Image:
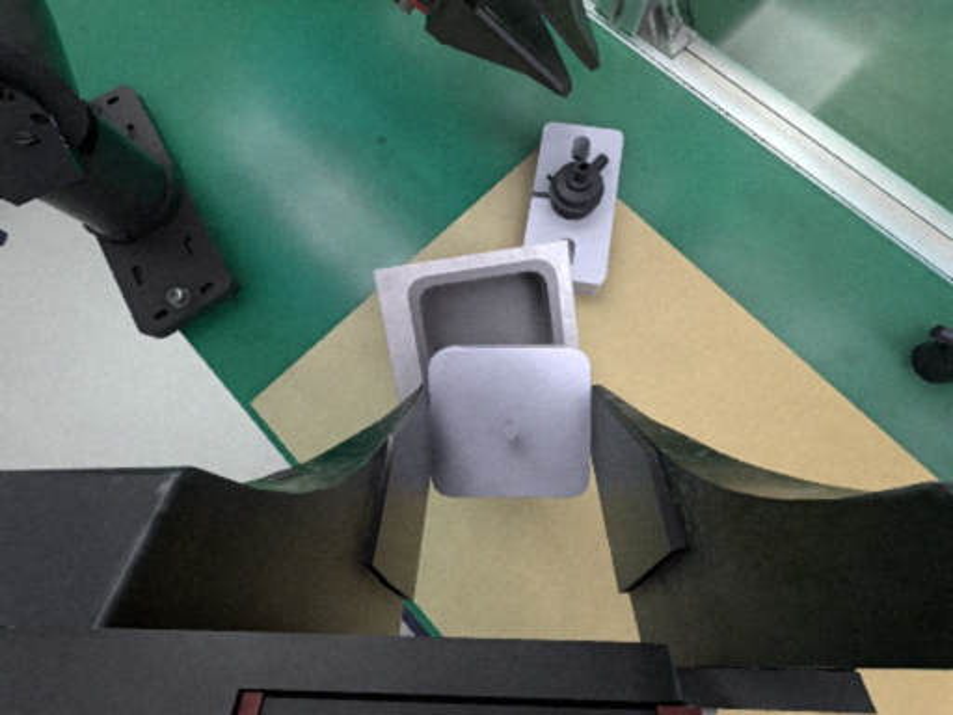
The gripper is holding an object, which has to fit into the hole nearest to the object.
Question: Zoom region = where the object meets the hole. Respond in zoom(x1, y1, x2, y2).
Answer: zoom(330, 160, 740, 570)
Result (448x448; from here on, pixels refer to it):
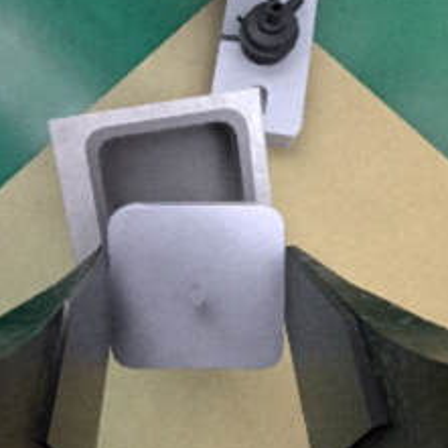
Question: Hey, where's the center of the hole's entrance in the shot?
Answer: [174, 195]
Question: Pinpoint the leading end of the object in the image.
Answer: [193, 274]
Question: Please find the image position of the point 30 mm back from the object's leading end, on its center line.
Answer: [197, 296]
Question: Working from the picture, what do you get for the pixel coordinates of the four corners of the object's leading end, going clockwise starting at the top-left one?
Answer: [116, 203], [271, 200], [270, 344], [119, 344]
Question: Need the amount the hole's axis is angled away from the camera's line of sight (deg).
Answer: 8 degrees
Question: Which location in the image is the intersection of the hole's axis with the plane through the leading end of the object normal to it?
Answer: [176, 204]
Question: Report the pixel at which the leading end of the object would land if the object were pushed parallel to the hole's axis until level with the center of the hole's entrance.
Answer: [189, 255]
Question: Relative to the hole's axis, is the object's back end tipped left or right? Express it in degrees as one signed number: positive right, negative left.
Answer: -2
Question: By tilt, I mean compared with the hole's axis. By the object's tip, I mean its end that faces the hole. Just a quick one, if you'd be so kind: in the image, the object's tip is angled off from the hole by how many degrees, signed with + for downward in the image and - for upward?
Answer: +6°
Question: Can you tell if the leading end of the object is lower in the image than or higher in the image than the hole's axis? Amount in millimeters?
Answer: lower, 25.2 mm
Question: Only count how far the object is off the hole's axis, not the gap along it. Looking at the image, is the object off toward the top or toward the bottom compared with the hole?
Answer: It's off toward the bottom of the image.
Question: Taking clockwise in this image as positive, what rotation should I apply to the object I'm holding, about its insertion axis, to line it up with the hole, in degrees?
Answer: -8°
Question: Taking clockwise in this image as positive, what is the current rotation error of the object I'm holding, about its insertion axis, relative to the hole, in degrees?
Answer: +8°
